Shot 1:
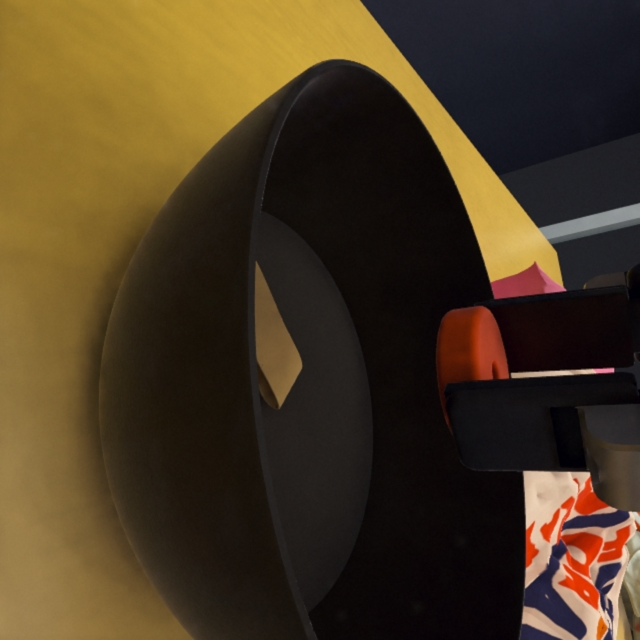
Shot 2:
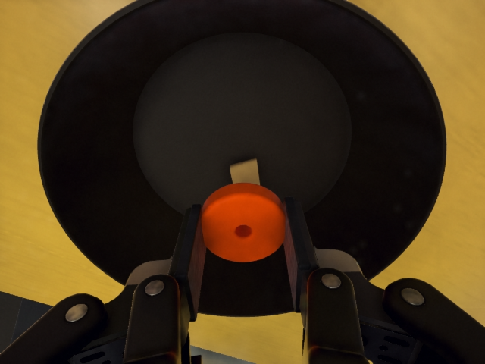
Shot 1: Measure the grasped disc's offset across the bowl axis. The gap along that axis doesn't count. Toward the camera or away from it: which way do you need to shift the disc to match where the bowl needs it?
Away
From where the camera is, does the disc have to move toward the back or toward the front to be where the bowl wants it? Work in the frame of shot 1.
back
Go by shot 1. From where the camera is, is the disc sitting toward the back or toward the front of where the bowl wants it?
front
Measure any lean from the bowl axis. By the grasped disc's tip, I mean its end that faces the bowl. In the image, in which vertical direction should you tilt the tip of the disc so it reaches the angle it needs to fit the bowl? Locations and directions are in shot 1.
Down
